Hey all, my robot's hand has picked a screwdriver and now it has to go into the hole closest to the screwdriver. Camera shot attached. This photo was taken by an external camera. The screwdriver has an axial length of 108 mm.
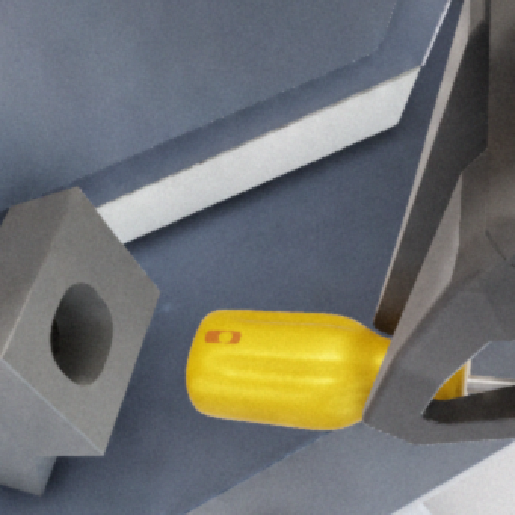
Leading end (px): x=200, y=361
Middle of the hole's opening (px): x=83, y=334
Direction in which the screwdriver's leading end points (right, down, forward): [-0.87, -0.08, 0.49]
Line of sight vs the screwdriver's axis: 68°
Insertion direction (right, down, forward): [-0.78, 0.08, 0.62]
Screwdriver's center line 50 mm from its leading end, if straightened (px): x=397, y=342
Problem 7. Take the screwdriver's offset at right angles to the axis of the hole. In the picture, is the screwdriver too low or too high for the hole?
It's too low in the picture.
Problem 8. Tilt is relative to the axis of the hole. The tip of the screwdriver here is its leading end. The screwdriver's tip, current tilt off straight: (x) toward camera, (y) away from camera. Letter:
x
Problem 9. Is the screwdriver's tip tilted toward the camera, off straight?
Yes.
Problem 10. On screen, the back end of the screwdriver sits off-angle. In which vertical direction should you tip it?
Up
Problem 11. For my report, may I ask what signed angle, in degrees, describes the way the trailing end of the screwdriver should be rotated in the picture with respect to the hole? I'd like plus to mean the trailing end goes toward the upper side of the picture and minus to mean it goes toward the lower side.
+10°
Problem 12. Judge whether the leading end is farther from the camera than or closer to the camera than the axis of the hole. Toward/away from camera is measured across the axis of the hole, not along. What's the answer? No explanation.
Farther
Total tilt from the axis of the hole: 13°
